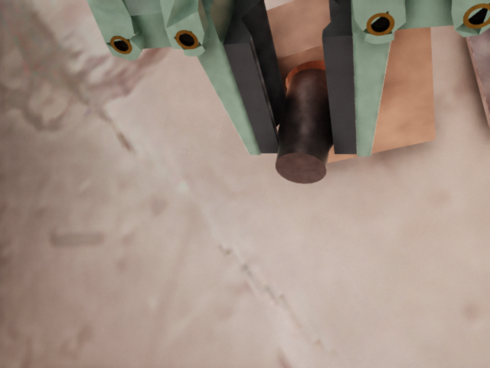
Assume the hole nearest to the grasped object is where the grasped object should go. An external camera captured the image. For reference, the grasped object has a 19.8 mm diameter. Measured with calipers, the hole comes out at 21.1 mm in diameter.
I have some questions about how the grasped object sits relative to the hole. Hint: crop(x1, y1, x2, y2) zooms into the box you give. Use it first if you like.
crop(180, 20, 370, 210)
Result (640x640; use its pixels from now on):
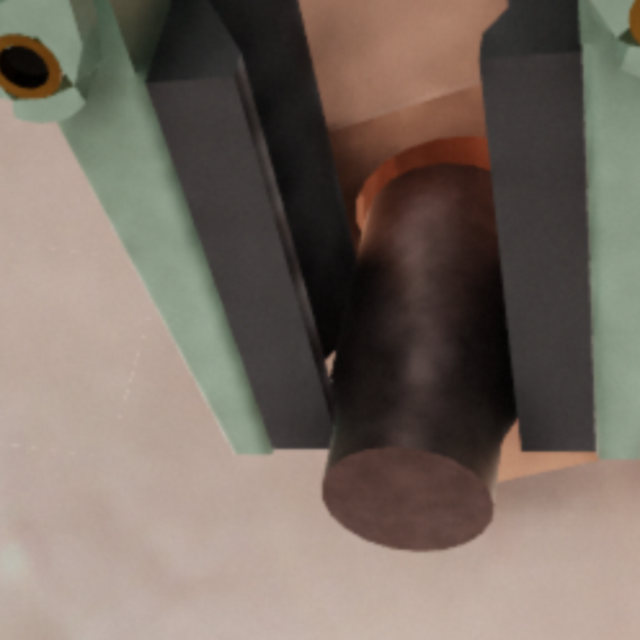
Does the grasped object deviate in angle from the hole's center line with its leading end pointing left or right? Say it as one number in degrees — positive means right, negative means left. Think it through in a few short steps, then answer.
Leading end at x=452, y=233
30 mm back along its center line: x=417, y=438
If it were straight, that would be at x=479, y=460
The difference has a component of 58.2 px left
At about 9.96 px/mm, that's 58.2 / 9.96 = 5.8 mm
Its rear end leans asin(5.8 / 30) = 11° that way, so its leading end points right
=> +11
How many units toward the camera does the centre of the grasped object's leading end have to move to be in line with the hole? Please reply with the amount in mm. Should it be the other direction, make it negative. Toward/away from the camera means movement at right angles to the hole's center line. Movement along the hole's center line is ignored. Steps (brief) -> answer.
Leading end at x=452, y=233, hole at x=449, y=204
Gap along the axis ≈ 3.7 mm
Pushed straight in, it lands at x=450, y=208
Its miss has a component of 3.4 px away from the camera
Scale that way ≈ 5.92 px/mm
Offset = 3.4 / 5.92 = 0.6 mm
=> +0.6
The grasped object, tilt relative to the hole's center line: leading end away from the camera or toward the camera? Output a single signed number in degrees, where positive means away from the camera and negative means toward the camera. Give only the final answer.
+8
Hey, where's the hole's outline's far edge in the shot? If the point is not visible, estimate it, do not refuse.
x=456, y=264
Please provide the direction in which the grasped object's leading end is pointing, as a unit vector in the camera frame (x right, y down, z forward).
[0.21, -0.82, 0.54]
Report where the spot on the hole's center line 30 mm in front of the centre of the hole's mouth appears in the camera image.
x=475, y=426
